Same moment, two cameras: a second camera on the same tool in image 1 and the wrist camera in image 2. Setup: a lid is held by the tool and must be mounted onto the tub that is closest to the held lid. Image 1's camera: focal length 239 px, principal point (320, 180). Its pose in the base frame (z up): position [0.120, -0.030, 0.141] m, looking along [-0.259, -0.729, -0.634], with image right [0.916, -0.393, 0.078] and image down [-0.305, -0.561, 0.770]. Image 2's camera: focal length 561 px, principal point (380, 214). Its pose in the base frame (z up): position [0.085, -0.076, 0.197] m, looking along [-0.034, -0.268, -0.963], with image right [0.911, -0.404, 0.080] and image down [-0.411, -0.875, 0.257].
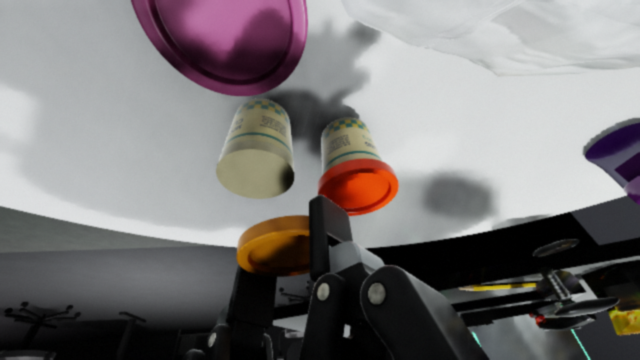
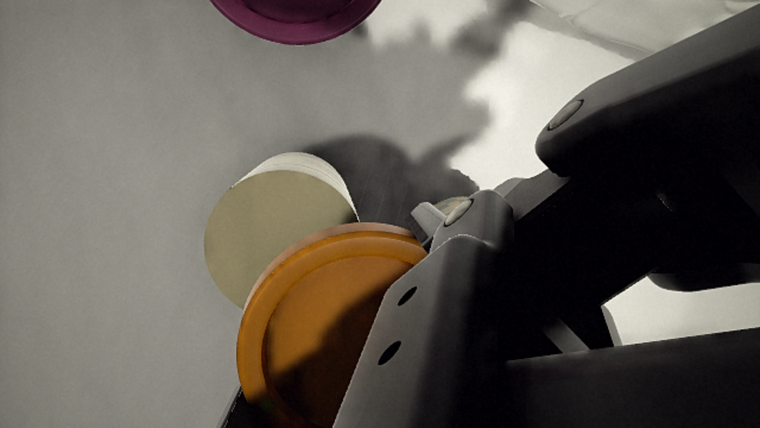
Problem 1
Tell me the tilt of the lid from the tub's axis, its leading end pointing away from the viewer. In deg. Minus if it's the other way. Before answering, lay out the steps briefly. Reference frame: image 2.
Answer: Leading end at (362, 338)
10 mm back along its center line: (368, 361)
If it were straight, that would be at (364, 362)
The difference has a component of 1.3 px toward the viewer
At about 4.64 px/mm, that's 1.3 / 4.64 = 0.3 mm
Its tail end leans asin(0.3 / 10) = 2° that way, so its leading end points away from the viewer
Answer: 2

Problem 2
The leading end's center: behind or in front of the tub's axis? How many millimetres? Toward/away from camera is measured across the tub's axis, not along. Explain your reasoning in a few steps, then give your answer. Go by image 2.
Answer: Image 2: leading end at (362, 338), tub at (284, 248)
Image 1: leading end at (291, 243), tub at (256, 177)
Let g be the gap along the axis, d the offset away from image 2's camera, and s the offset to the right in image 2
s ≈ 19.6 mm
In image 2 it looks 14.5 mm out along the axis: 0.33 g + 0.93 d - 0.18 s = 14.5
In image 1 it looks 30.8 mm out along the axis: 0.77 g + 0.63 d - 0.11 s = 30.8
Solving: g = 38.0 mm, d = 5.9 mm
Answer: behind, 5.9 mm

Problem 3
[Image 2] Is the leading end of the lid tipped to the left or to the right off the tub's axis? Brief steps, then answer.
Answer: Leading end at (362, 338)
10 mm back along its center line: (368, 361)
If it were straight, that would be at (364, 362)
The difference has a component of 3.3 px to the right
At about 5.12 px/mm, that's 3.3 / 5.12 = 0.6 mm
Its tail end leans asin(0.6 / 10) = 3° that way, so its leading end points to the left
Answer: left
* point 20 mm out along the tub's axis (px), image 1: (252, 206)
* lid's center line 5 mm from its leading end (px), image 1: (292, 253)
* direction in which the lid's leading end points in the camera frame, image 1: [-0.14, -0.75, 0.65]
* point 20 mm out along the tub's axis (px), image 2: (277, 275)
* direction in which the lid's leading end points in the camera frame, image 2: [-0.15, -0.23, 0.96]
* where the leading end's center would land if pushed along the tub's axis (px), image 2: (355, 274)
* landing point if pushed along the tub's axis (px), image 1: (291, 184)
